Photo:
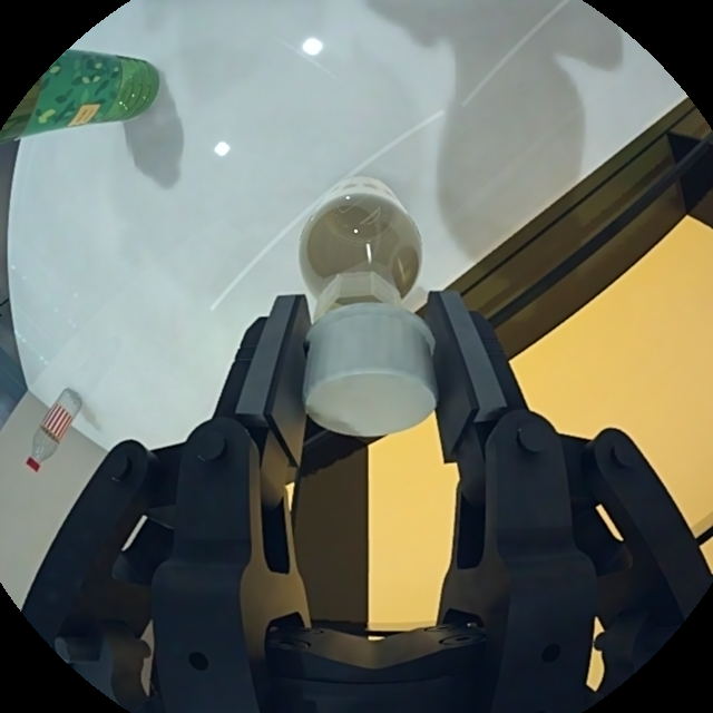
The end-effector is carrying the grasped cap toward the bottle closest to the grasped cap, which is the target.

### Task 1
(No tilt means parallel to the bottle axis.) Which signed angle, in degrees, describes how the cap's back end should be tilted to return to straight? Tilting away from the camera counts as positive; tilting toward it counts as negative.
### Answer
-11°
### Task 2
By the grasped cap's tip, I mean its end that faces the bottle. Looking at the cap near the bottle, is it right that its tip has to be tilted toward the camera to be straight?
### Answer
No
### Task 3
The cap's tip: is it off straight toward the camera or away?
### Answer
Toward, by 11°.
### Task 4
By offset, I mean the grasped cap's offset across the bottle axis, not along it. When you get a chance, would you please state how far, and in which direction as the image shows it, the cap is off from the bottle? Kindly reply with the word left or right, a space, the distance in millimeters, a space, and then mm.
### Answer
right 2.5 mm
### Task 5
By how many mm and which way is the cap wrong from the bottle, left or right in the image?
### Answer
2.5 mm right
